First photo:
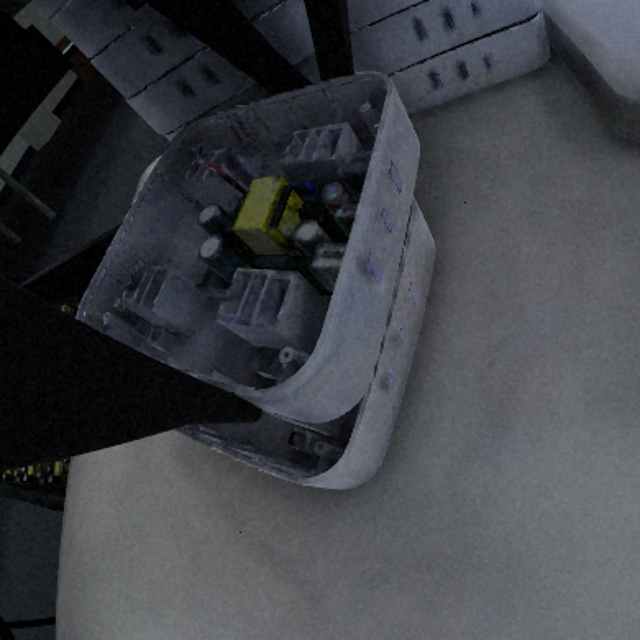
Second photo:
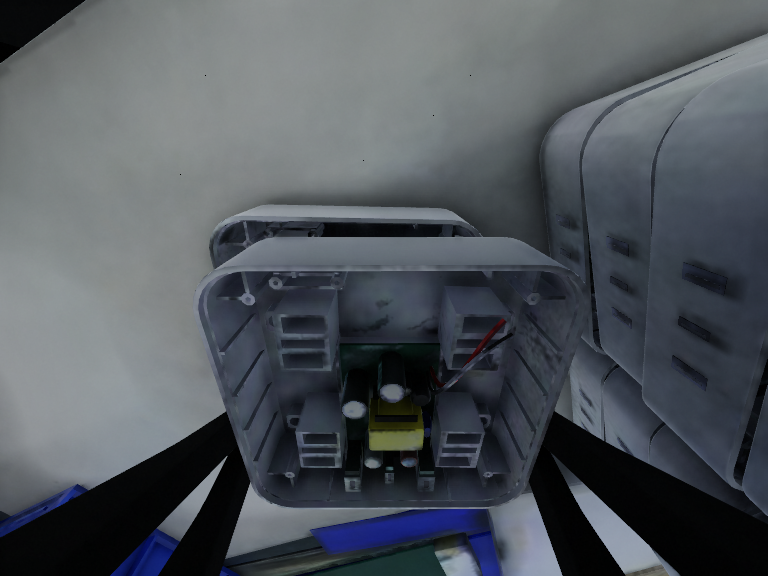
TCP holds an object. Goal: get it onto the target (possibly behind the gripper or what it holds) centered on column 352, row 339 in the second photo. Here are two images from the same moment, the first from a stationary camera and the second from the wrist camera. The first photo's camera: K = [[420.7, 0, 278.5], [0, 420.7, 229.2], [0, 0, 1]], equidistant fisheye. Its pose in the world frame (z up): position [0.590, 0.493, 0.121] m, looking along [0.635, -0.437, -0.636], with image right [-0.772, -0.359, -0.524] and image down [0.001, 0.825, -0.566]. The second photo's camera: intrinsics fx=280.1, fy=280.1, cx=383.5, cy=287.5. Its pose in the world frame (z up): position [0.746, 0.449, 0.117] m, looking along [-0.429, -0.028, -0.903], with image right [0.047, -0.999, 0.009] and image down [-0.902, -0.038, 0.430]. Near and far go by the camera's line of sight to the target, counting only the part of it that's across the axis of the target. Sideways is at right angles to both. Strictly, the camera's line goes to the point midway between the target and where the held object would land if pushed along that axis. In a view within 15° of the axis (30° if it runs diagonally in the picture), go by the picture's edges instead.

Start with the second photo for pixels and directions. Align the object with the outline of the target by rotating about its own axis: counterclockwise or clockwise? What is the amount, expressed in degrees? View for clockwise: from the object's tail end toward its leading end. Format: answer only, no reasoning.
clockwise, 1 degree

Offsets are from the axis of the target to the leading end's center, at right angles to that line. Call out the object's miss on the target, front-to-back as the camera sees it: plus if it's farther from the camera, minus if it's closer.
+2.5 mm

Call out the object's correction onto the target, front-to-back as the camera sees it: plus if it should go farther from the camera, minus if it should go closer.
-2.5 mm

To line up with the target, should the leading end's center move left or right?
left

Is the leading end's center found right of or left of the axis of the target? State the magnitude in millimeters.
right, 14.3 mm

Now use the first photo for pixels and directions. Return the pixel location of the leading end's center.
(261, 252)

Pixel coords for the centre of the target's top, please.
(253, 304)

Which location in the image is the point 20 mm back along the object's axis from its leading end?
(222, 215)

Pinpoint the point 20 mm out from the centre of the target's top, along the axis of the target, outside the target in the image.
(214, 273)

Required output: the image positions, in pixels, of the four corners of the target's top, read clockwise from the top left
(212, 198), (424, 178), (335, 500), (115, 399)

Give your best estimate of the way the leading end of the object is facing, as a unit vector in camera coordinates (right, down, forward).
[0.53, 0.56, 0.64]

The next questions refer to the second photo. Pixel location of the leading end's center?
(388, 361)

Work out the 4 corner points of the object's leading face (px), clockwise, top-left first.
(231, 236), (547, 236), (494, 445), (282, 446)

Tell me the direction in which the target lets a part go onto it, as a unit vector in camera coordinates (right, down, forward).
[-0.01, -0.43, 0.90]

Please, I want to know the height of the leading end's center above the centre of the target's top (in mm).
9.0 mm

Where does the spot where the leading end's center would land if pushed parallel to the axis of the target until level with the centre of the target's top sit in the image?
(388, 346)

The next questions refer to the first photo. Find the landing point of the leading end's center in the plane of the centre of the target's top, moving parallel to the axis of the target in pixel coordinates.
(276, 266)
